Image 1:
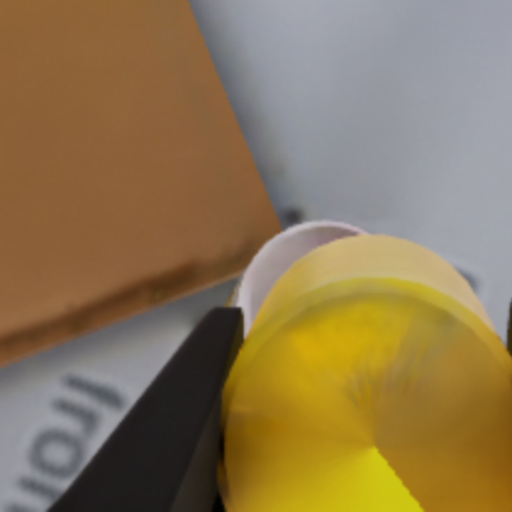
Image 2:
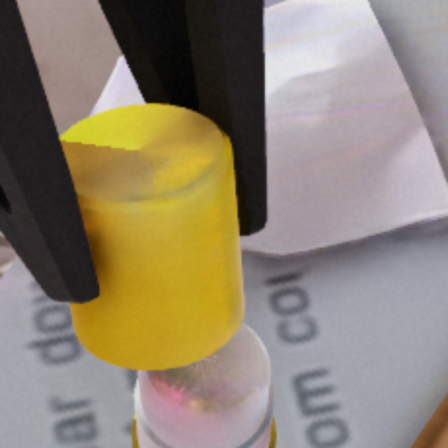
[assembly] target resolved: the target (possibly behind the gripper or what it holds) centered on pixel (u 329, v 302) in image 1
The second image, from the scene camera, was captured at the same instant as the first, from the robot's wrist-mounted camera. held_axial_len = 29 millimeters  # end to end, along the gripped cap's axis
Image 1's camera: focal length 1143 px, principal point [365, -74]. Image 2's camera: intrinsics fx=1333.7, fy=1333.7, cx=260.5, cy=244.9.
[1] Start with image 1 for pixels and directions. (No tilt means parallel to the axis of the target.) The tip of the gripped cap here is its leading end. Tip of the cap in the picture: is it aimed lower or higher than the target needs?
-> higher

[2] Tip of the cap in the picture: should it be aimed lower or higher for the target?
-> lower

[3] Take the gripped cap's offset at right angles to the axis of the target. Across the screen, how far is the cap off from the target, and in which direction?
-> 3.8 mm to the right

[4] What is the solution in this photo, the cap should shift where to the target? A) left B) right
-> A

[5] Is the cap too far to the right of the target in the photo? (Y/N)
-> Y

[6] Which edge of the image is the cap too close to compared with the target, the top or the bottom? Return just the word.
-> bottom

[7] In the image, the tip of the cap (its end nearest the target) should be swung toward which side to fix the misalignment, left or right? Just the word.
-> left

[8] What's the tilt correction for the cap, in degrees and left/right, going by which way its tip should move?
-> 6° left
